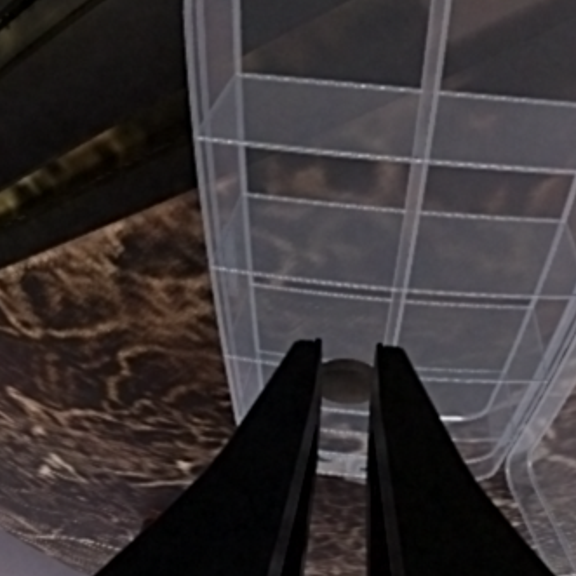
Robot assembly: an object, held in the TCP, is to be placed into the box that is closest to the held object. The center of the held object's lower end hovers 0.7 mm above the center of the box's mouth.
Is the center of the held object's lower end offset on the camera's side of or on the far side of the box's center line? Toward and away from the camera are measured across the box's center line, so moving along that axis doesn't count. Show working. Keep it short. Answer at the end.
Leading end at [347, 371], box at [306, 328]
Gap along the axis ≈ 0.7 mm
Pushed straight in, it lands at [348, 368]
Its miss has a component of 33.4 px away from the camera
Scale that way ≈ 3.22 px/mm
Offset = 33.4 / 3.22 = 10.4 mm
Final answer: Far side
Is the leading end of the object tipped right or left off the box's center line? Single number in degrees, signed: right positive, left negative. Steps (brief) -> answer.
Leading end at [347, 371]
10 mm back along its center line: [343, 417]
If it were straight, that would be at [342, 417]
The difference has a component of 1.5 px right
At about 5.86 px/mm, that's 1.5 / 5.86 = 0.3 mm
Its rear end leans asin(0.3 / 10) = 2° that way, so its leading end points left
Final answer: -2
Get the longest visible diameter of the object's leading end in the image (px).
66
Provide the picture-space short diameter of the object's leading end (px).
35
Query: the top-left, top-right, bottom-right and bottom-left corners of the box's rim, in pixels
[214, 269], [402, 291], [386, 375], [227, 355]
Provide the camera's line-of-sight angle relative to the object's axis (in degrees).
56
